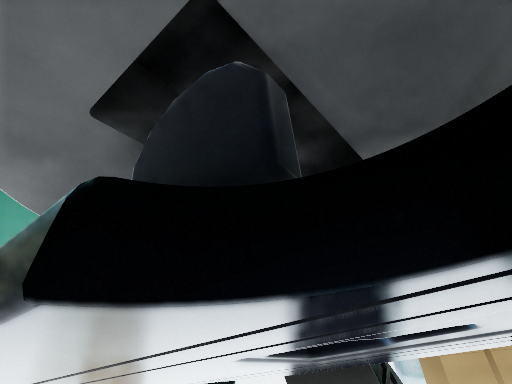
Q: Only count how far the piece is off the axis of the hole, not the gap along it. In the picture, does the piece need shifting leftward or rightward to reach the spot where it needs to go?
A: It needs shifting leftward.
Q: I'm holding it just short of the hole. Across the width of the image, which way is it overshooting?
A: To the right.
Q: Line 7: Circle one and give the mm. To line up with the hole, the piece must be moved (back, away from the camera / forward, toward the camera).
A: Forward, toward the camera, 1.9 mm
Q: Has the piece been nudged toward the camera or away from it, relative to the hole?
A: Away from it
